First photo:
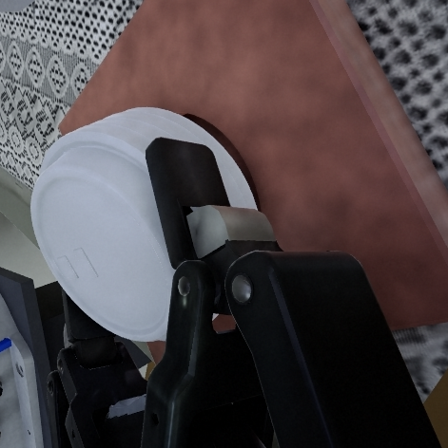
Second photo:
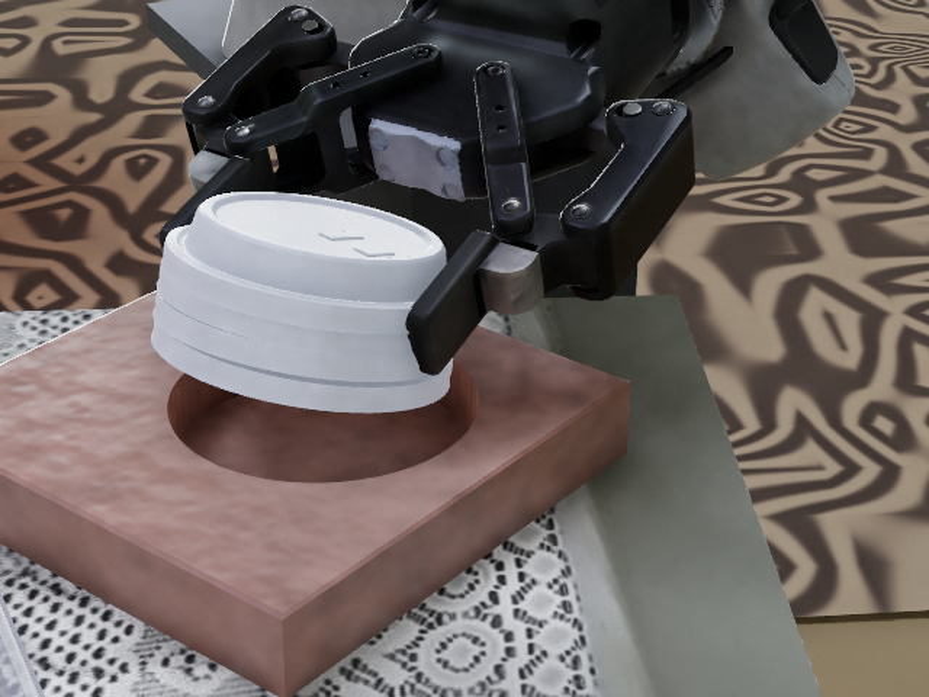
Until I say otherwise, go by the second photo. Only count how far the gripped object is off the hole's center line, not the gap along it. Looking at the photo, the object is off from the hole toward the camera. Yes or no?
No

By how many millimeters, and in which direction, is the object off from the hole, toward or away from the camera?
3 mm away from the camera

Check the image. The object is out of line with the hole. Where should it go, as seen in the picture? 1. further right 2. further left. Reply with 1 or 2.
1

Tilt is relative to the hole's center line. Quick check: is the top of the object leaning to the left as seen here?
No.

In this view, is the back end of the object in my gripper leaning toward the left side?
No

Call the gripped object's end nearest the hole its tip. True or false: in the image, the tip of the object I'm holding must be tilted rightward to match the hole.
True

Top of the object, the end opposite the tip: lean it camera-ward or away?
Camera-ward

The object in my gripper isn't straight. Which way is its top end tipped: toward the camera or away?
Away from the camera.

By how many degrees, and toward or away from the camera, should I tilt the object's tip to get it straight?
11.6 degrees, away from the camera.
